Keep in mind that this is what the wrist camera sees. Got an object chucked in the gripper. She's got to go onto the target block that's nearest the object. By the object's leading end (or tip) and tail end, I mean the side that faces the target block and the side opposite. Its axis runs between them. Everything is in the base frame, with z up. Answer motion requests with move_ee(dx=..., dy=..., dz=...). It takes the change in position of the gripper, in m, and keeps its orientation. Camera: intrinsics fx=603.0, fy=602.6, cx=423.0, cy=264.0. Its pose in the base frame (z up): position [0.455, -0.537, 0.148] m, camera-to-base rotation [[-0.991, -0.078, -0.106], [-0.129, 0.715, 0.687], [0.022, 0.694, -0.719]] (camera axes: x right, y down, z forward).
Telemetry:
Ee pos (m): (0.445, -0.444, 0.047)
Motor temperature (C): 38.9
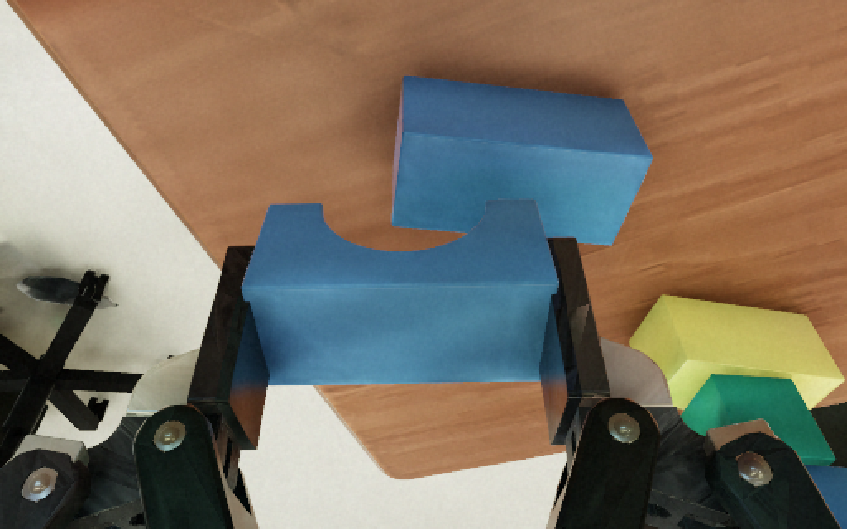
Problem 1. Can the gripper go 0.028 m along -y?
move_ee(dx=0.000, dy=-0.028, dz=0.000)
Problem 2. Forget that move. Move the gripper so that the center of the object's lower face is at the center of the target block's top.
move_ee(dx=-0.027, dy=-0.011, dz=-0.012)
